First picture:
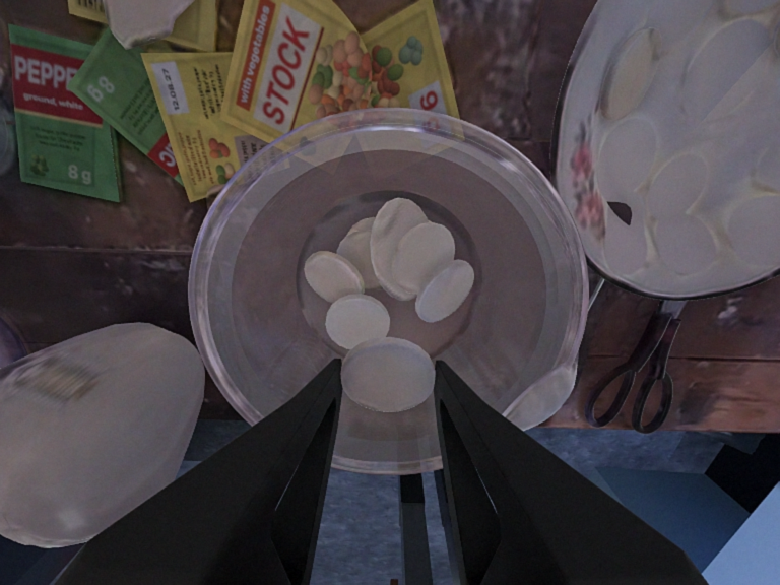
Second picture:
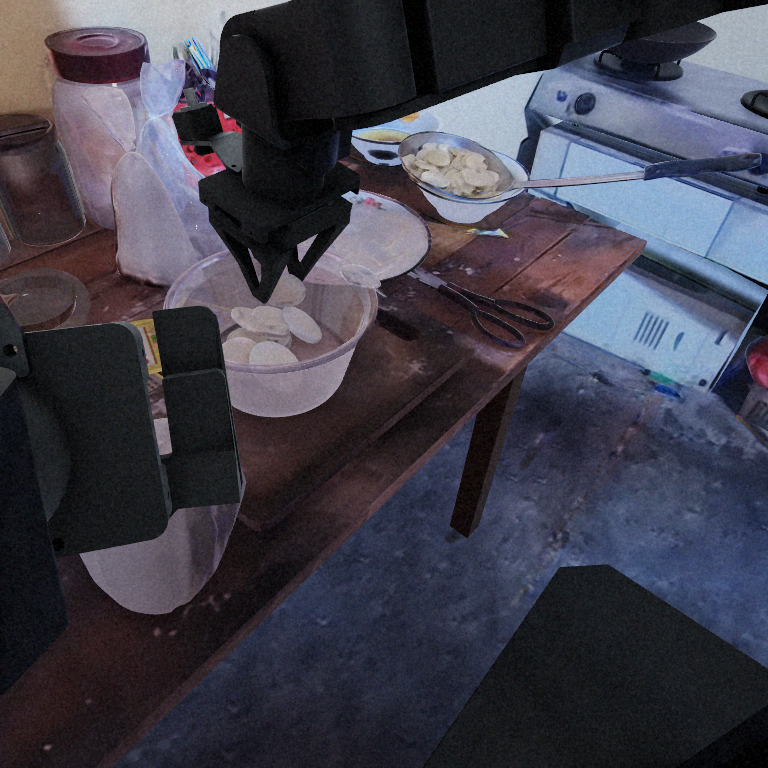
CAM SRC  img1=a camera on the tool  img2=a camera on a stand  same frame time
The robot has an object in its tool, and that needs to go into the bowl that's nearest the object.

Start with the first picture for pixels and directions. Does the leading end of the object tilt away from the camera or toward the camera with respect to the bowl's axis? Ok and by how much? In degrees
Toward, 11.4 deg
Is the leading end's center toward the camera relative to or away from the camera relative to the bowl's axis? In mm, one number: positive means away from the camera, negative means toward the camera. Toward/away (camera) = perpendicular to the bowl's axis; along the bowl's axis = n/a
10
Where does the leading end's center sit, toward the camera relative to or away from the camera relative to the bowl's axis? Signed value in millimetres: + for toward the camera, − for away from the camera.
-10
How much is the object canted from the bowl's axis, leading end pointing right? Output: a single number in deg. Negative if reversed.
-1.1
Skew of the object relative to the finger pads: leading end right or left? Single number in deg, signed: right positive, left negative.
-1.6
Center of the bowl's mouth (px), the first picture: [389, 336]
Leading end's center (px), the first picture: [388, 372]
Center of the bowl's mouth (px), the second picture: [272, 297]
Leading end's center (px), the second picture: [280, 291]
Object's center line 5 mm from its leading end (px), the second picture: [280, 286]
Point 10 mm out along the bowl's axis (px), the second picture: [272, 288]
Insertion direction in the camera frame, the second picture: [-0.06, 0.72, 0.70]
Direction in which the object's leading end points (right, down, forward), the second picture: [-0.23, 0.62, 0.75]
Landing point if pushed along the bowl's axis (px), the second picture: [281, 303]
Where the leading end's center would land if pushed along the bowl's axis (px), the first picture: [388, 356]
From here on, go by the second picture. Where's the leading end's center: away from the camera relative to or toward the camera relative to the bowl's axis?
Toward
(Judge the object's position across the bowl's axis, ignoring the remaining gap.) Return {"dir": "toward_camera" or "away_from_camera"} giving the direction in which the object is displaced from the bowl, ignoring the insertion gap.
{"dir": "toward_camera"}
